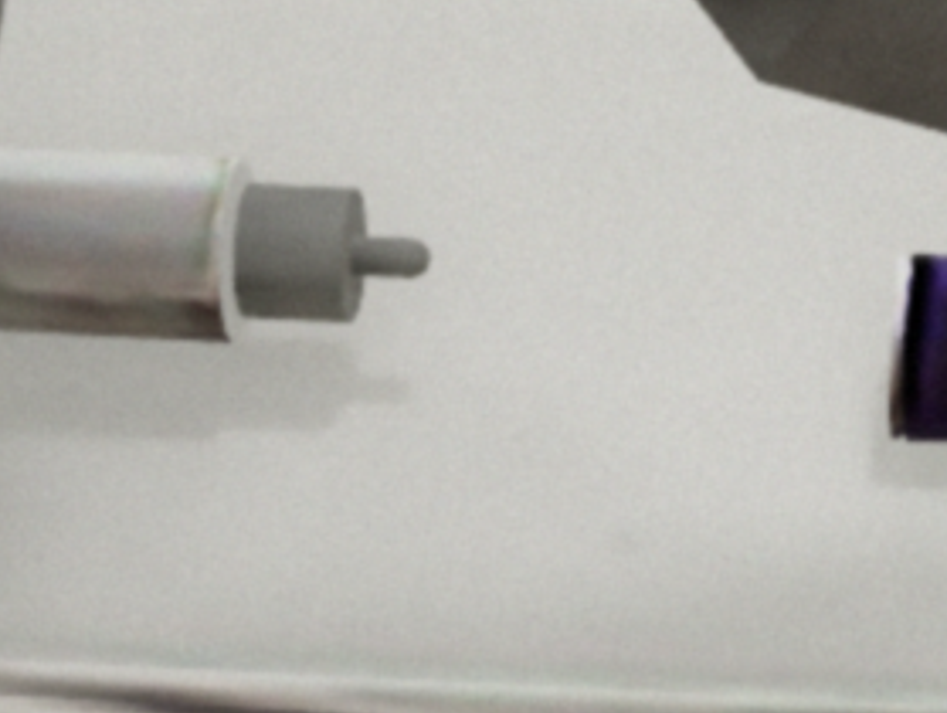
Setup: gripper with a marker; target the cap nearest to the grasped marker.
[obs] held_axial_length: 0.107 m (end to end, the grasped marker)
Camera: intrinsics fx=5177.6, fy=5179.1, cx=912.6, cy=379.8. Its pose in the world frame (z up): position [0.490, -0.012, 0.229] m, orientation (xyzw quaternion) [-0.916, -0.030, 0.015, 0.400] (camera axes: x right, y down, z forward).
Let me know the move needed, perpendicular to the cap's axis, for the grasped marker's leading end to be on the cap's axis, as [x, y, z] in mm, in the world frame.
[0.0, -1.6, -4.8]
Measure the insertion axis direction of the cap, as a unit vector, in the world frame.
[1.00, 0.00, 0.00]
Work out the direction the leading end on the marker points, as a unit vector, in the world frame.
[1.00, -0.02, 0.01]
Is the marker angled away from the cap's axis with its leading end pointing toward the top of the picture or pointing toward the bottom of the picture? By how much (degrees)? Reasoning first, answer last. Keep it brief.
Leading end at (430, 259)
20 mm back along its center line: (144, 245)
If it were straight, that would be at (143, 247)
The difference has a component of 1.4 px toward the top of the picture
At about 14.47 px/mm, that's 1.4 / 14.47 = 0.1 mm
Its tail end leans asin(0.1 / 20) = 0° that way
=> 0°
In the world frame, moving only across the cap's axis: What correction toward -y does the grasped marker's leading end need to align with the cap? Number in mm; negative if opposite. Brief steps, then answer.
Move toward the bottom of the picture ≈ 4.6 mm, along [0.00, -0.67, -0.74]
Move further from the camera ≈ 2.0 mm, along [0.00, 0.74, -0.67]
y: 4.6 × -0.67 + 2.0 × 0.74 = -1.6 mm
=> 1.6
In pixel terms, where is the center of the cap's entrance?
(896, 346)
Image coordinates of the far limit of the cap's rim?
(900, 346)
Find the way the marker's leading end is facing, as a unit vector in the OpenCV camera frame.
[1.00, 0.05, -0.08]
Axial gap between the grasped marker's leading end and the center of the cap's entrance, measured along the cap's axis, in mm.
32.2 mm
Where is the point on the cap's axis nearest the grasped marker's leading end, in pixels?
(432, 326)
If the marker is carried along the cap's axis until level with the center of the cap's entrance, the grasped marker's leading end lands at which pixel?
(897, 278)
